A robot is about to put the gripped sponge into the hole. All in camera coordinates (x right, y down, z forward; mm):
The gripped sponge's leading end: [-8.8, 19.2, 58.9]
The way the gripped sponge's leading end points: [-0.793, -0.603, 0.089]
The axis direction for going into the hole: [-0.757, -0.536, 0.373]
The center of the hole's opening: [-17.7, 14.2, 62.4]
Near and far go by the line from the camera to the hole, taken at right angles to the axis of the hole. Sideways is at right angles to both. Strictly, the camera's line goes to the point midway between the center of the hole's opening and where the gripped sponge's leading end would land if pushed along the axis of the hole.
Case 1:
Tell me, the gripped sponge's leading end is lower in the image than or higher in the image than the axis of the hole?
Higher

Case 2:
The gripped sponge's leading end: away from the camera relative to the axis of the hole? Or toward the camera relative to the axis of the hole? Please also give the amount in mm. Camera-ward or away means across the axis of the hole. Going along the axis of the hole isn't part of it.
Away, 0.1 mm

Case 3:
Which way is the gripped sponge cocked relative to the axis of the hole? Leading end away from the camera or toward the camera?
Toward
